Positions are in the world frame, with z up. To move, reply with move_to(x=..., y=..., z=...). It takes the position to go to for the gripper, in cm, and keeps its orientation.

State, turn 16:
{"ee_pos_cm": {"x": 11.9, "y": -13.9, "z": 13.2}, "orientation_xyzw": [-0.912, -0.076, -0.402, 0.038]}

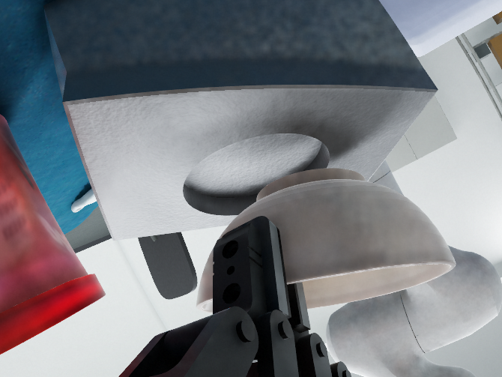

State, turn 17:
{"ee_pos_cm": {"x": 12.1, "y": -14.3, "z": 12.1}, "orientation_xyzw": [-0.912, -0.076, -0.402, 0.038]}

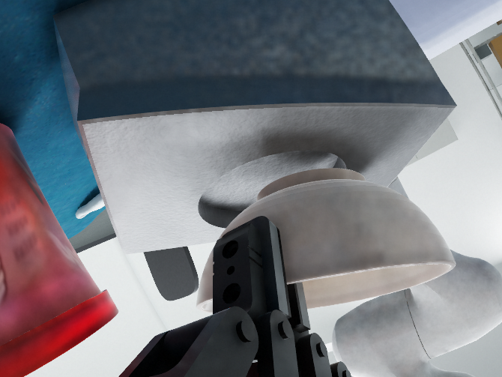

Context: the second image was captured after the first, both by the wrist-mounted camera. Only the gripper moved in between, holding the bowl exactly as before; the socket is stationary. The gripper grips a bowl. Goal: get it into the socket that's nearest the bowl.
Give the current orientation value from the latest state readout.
[-0.912, -0.076, -0.402, 0.038]
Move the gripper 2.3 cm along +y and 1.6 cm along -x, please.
move_to(x=10.5, y=-12.0, z=12.1)
